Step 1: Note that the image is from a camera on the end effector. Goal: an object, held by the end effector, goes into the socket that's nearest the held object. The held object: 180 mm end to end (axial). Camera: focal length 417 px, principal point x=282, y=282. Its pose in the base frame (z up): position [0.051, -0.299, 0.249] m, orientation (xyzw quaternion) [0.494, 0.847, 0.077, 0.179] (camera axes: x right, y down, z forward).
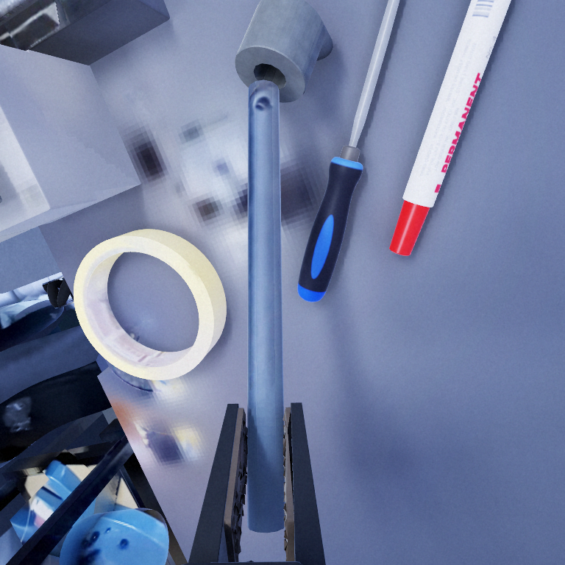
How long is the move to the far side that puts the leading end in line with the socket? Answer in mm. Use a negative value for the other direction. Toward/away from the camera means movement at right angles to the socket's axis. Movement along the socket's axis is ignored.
-0.9

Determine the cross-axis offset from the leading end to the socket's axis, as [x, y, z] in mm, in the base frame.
[-0.6, 0.6, 0.6]

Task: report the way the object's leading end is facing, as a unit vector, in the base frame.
[-0.71, -0.51, -0.48]

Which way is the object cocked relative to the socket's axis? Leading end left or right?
Left

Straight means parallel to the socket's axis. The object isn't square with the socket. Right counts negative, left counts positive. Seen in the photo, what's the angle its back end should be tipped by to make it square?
19.4°

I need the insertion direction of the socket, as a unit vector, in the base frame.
[-0.82, -0.19, -0.55]
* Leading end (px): x=263, y=90
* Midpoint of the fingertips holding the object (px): x=265, y=430
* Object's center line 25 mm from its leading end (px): x=263, y=140
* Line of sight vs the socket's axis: 54.5°
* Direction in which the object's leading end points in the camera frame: [-0.01, -0.98, 0.19]

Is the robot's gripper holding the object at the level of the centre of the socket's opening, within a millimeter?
No
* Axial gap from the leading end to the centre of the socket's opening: 6.9 mm
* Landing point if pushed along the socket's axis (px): x=268, y=77
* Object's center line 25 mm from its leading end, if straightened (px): x=244, y=137
